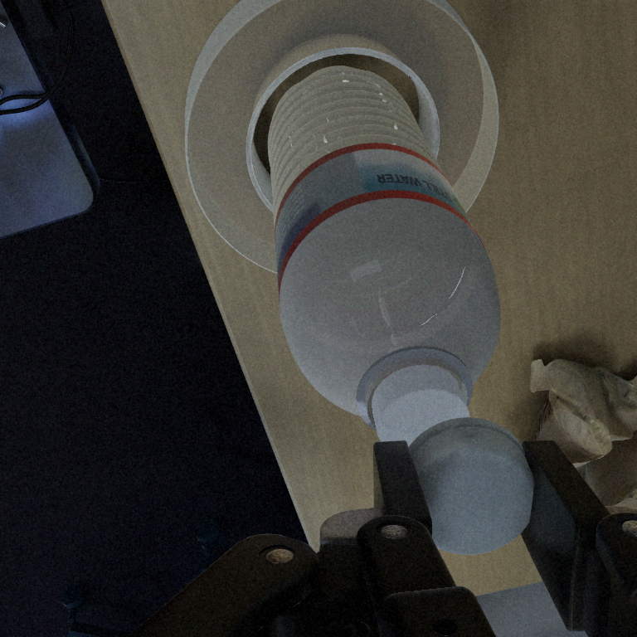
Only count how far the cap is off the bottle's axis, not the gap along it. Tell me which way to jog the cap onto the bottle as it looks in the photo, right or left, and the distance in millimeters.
Left, 5 millimeters
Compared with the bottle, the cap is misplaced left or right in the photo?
Right
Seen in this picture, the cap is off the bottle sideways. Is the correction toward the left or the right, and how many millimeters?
Toward the left, 5 mm
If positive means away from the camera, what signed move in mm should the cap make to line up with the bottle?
-2 mm
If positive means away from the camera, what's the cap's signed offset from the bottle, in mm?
+2 mm
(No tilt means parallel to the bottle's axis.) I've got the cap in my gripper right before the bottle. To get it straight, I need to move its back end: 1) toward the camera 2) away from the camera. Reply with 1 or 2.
2
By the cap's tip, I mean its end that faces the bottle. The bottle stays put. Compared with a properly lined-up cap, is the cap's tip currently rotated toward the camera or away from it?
The tip is rotated 14° away from the camera.
